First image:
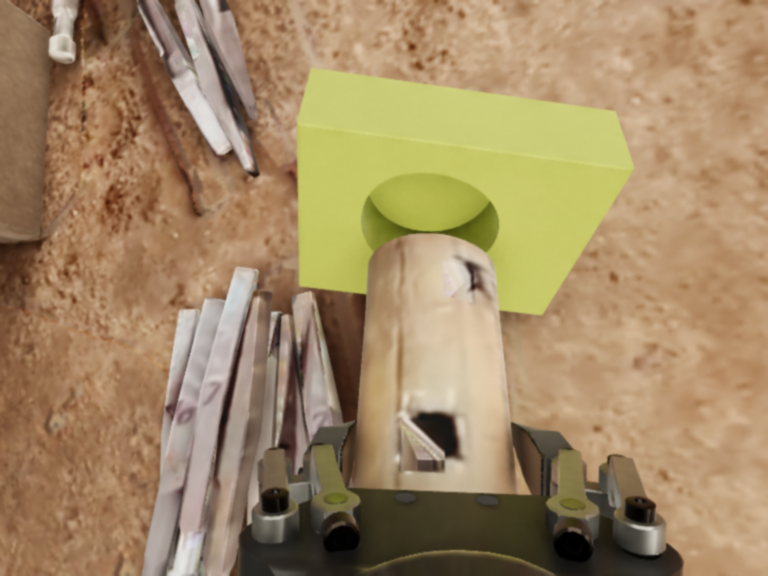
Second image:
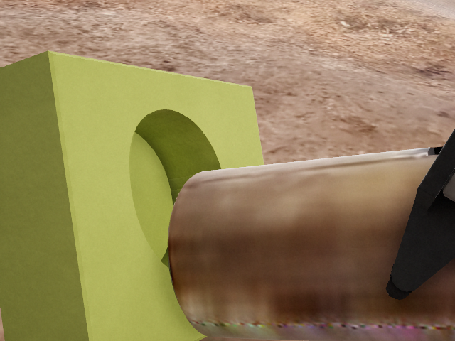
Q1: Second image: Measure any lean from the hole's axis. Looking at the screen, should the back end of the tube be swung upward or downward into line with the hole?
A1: upward
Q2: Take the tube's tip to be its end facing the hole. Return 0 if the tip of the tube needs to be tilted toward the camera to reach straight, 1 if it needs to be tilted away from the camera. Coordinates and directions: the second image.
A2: 1
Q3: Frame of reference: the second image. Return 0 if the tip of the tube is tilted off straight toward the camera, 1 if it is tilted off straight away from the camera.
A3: 0
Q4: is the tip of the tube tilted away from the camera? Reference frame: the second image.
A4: no
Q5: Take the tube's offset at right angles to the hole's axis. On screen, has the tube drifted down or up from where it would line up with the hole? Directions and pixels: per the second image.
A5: Down
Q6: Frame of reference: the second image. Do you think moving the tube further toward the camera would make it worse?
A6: No
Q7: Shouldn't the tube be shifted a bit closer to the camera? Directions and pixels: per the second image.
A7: Yes
